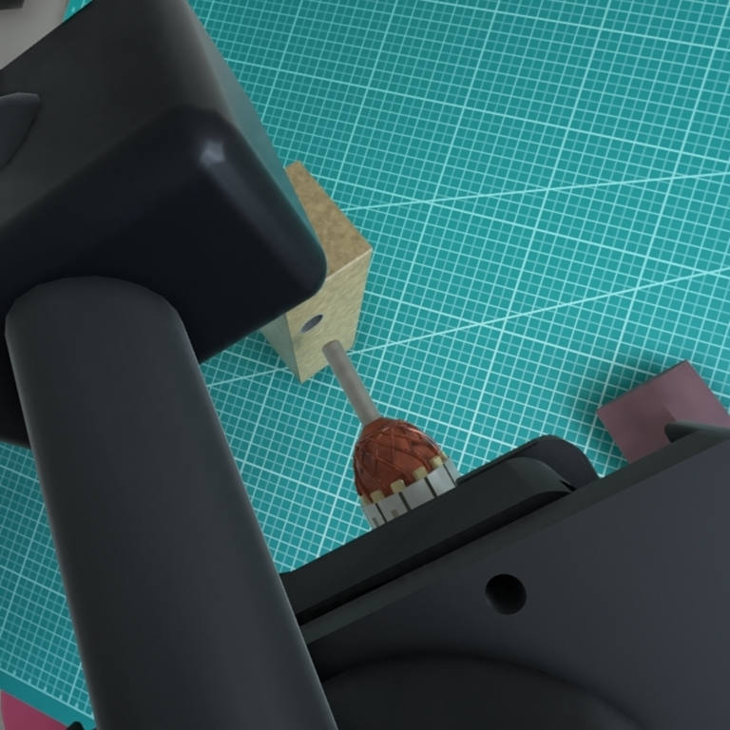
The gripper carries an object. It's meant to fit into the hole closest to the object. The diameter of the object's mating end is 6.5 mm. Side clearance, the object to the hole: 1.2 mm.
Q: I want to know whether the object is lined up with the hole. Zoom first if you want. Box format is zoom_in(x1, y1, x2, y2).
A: zoom_in(260, 270, 440, 450)
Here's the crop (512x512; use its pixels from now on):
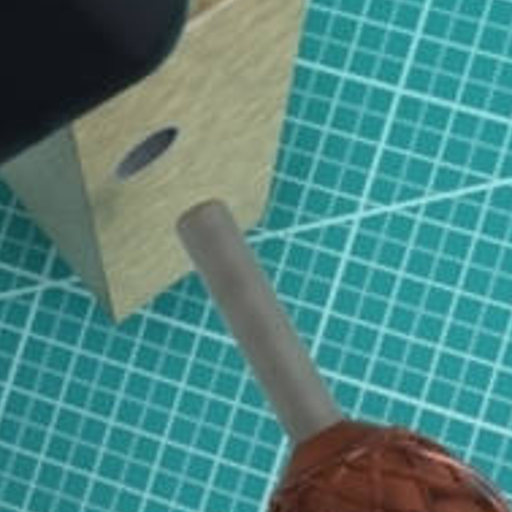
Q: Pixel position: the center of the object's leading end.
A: (196, 209)
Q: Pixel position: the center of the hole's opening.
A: (147, 152)
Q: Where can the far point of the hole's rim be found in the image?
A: (154, 161)
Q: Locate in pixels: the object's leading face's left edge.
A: (170, 224)
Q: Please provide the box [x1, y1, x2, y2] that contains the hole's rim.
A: [115, 126, 177, 177]
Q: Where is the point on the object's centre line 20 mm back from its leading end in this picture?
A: (281, 365)
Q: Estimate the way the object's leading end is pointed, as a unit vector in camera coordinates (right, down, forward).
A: [-0.48, -0.87, 0.13]
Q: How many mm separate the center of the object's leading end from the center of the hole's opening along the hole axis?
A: 10.0 mm
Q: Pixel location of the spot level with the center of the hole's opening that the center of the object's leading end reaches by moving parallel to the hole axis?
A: (143, 142)
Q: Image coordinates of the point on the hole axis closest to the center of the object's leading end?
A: (198, 218)
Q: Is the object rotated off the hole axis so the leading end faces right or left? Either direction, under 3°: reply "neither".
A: Right
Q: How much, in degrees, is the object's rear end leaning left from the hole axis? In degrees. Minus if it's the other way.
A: 9
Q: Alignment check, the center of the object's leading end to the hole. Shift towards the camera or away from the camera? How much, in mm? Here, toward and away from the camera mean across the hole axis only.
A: 3.8 mm away
